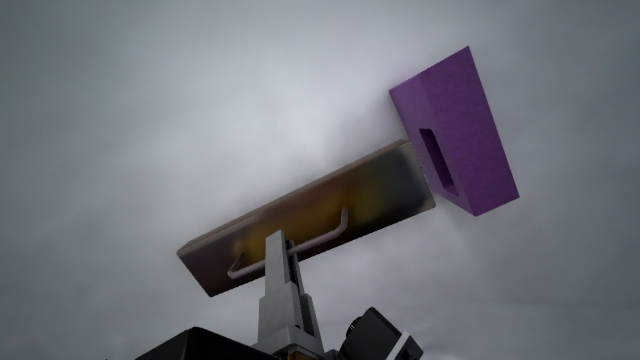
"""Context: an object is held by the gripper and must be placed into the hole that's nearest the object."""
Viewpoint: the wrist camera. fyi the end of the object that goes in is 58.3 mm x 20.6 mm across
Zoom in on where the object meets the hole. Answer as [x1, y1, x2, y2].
[180, 0, 530, 350]
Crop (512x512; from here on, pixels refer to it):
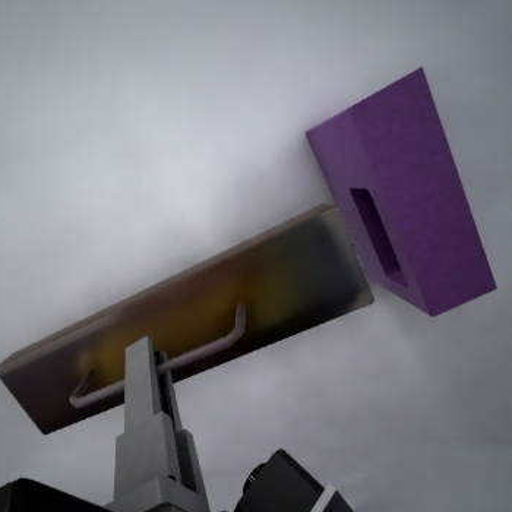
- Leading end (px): [351, 251]
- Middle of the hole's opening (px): [378, 237]
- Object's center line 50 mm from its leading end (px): [266, 288]
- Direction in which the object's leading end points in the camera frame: [0.88, -0.43, -0.20]
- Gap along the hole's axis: 18 mm
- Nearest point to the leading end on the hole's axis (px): [347, 252]
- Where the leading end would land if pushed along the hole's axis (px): [383, 235]
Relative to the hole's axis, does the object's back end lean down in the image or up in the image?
Up
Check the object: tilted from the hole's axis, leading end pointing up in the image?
No
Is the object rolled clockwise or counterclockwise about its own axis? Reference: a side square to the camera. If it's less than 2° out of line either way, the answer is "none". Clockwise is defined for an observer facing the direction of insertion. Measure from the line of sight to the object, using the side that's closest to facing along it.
Clockwise
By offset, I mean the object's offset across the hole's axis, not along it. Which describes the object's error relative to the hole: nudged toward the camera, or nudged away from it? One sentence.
It's nudged toward the camera.
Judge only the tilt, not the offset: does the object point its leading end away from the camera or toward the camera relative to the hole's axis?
Toward
